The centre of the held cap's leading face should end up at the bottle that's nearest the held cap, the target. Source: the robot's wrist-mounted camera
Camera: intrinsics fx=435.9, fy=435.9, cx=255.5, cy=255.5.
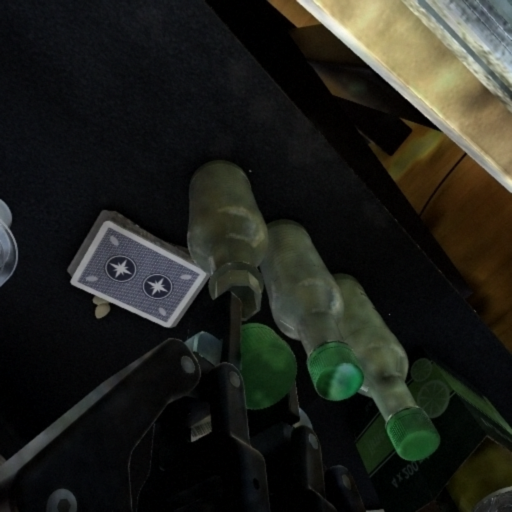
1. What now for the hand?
Swing the held cap's tail end 15° left and 7° farther from the camera, pivoting on its leading end. Then slide it straight on.
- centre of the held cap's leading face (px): (248, 355)
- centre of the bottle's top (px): (238, 302)
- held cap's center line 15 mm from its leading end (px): (263, 376)
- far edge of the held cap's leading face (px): (254, 384)
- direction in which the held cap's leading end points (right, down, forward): [-0.37, -0.28, 0.89]
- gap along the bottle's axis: 36.8 mm
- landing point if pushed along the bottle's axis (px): (238, 301)
